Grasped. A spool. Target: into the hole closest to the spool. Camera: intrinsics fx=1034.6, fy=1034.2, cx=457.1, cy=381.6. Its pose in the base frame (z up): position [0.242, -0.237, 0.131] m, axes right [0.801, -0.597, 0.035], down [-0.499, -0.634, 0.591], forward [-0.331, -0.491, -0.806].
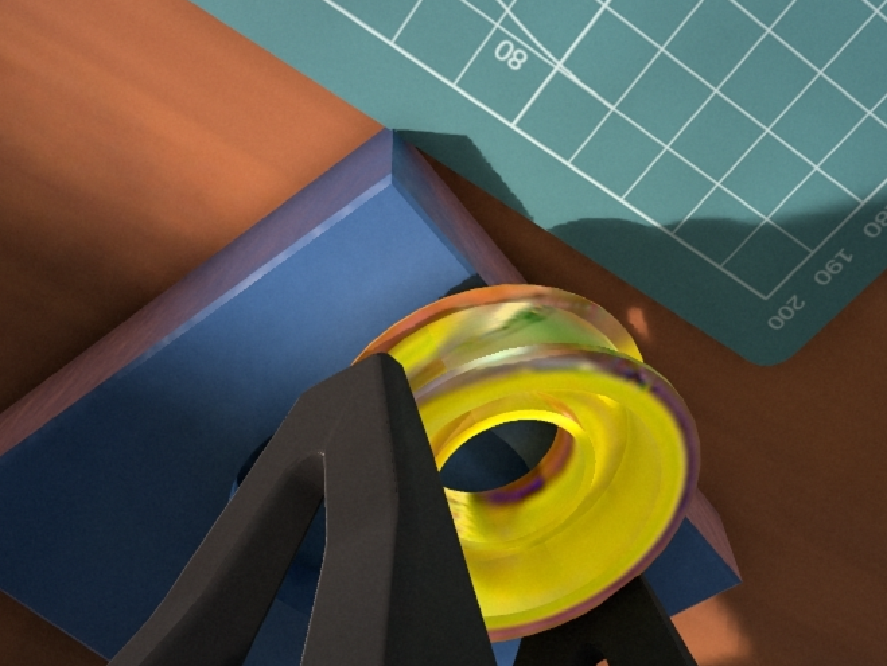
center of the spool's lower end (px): (487, 434)
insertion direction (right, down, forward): [-0.04, -0.59, 0.81]
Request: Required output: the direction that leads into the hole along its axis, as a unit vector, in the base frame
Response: [0.00, 0.00, -1.00]
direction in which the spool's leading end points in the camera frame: [-0.26, -0.56, 0.78]
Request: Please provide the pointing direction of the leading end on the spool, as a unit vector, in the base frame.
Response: [-0.19, 0.13, -0.97]
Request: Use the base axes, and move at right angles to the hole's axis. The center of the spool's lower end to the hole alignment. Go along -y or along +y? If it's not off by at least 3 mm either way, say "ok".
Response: -y
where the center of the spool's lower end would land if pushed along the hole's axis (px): (484, 400)
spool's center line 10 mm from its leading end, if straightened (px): (492, 481)
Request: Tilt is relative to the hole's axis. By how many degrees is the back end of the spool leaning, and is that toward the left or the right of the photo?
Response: 13°, toward the right.
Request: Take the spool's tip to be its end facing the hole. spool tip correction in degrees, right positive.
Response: 13
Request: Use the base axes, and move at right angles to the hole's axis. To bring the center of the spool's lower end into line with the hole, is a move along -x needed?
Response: yes
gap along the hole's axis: 7.9 mm
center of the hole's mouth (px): (386, 526)
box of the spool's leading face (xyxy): [317, 284, 647, 560]
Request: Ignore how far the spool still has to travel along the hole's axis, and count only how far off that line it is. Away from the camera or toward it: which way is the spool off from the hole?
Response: toward
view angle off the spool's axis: 42°
